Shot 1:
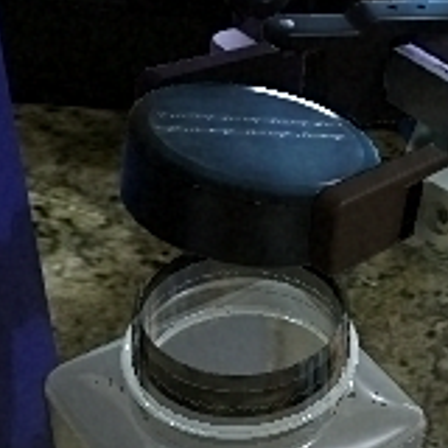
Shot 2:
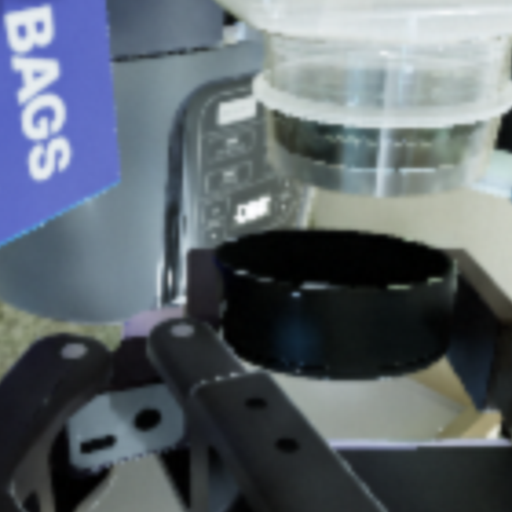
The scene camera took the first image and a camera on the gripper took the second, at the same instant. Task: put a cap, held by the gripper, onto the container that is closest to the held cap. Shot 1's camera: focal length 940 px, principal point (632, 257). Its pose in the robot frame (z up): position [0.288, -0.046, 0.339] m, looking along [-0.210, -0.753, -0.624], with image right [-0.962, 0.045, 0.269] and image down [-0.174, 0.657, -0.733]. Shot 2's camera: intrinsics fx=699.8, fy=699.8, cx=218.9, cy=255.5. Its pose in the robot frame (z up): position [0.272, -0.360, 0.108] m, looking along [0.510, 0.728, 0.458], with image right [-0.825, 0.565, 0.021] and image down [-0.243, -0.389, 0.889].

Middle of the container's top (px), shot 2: (375, 157)
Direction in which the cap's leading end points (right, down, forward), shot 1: [-0.34, 0.83, 0.44]
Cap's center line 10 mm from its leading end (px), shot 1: (254, 168)
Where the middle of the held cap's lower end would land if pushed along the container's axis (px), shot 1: (246, 264)
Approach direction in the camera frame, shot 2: [-0.02, -0.89, -0.46]
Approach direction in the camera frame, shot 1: [-0.27, 0.73, 0.62]
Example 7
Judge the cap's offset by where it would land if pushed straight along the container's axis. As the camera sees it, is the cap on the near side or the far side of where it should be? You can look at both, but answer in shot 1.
the far side
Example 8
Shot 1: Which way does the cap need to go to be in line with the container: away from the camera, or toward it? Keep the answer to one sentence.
It needs to go toward the camera.
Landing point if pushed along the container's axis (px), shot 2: (336, 173)
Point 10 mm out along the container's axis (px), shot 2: (371, 198)
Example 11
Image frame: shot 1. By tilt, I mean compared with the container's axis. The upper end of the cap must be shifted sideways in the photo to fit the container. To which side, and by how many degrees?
Left, 8°
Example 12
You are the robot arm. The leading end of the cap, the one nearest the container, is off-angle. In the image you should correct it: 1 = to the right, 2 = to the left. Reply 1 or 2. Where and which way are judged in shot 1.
1
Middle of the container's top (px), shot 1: (245, 303)
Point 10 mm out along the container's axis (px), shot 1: (246, 273)
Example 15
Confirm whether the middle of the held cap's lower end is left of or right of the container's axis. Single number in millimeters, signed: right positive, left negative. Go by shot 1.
0.1
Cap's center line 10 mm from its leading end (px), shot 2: (329, 295)
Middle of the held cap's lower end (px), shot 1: (247, 204)
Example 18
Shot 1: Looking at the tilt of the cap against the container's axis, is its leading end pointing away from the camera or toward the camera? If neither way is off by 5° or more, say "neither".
Toward
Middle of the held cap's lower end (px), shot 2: (331, 254)
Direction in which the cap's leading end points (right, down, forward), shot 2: [0.01, -0.97, -0.26]
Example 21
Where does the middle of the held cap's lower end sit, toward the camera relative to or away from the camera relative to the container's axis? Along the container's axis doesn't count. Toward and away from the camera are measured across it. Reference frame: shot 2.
Toward
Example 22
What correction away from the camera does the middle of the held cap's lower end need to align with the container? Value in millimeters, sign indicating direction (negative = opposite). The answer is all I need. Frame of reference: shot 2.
11.2
